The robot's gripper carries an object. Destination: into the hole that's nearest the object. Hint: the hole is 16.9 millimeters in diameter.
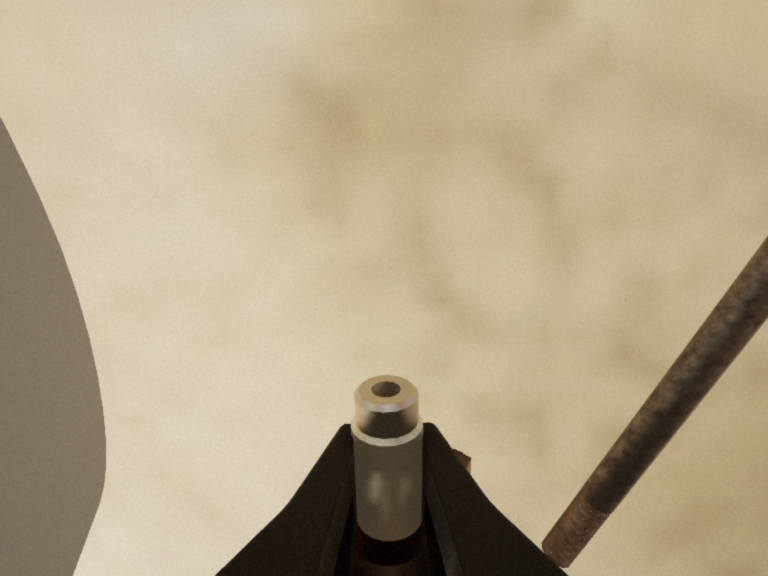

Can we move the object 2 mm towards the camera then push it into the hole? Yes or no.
Yes. It's already straight, so go ahead.
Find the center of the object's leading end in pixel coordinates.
[389, 520]
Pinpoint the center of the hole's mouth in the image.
[388, 531]
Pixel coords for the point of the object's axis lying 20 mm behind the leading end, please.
[387, 446]
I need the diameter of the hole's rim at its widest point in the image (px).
76
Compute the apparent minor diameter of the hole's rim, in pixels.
63
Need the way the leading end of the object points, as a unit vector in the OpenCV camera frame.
[0.03, 0.94, 0.34]
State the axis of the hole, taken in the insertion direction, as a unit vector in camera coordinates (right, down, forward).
[0.01, 0.94, 0.34]
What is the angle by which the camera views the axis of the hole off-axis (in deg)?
43
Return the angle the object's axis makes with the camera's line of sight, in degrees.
44
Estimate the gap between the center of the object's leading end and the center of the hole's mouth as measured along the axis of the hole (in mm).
1
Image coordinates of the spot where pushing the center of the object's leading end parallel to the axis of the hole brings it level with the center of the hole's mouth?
[389, 524]
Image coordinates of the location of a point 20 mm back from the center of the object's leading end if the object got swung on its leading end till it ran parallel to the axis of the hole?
[388, 446]
